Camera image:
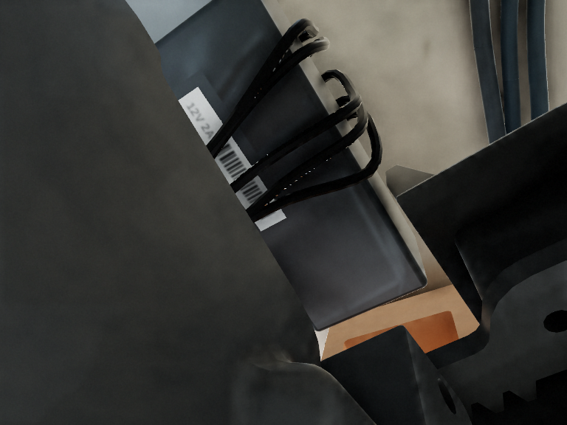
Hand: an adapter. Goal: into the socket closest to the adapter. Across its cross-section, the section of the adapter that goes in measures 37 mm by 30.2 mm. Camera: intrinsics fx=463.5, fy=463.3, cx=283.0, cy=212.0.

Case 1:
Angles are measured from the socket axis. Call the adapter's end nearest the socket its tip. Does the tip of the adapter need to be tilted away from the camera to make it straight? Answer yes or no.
no
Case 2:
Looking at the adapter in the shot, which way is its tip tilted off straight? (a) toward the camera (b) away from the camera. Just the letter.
b
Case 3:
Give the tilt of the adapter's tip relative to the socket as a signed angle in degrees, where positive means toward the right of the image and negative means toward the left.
+8.4°
